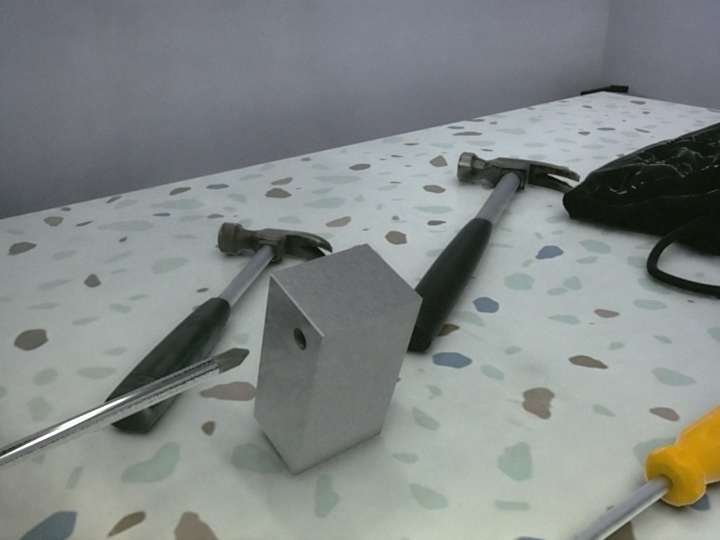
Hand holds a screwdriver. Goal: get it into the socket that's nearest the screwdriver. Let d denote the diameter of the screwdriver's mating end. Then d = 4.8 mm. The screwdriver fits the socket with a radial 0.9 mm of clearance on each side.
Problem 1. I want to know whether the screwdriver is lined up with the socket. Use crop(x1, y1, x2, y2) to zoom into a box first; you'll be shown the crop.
crop(110, 260, 350, 500)
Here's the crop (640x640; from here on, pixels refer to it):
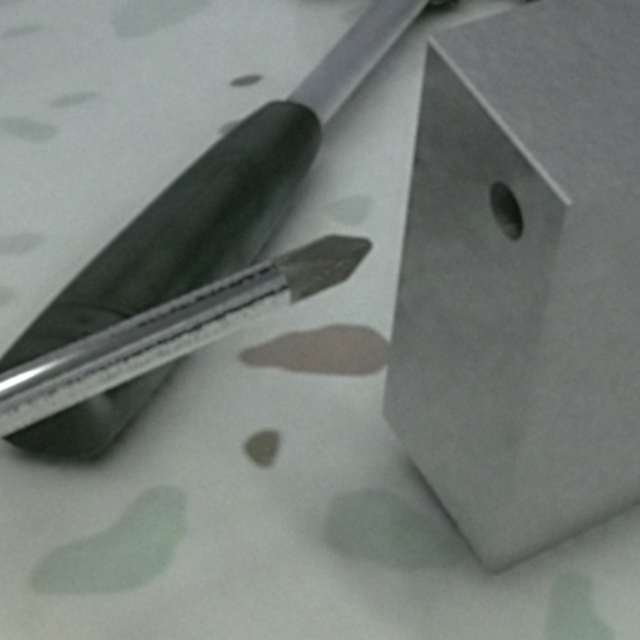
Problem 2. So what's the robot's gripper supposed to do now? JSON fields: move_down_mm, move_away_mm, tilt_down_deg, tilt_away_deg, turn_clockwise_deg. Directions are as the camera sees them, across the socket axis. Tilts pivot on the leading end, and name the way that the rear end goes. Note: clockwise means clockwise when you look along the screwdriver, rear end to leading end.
{"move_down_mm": 1.7, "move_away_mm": 3.9, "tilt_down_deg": -3, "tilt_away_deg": 5, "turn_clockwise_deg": 0}
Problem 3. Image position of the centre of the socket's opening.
[506, 210]
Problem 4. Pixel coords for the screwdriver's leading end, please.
[369, 243]
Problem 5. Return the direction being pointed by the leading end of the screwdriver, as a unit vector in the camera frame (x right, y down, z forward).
[0.73, -0.29, 0.61]
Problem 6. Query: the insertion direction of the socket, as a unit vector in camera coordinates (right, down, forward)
[0.80, -0.27, 0.54]
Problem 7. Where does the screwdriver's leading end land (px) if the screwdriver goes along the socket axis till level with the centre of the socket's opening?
[516, 189]
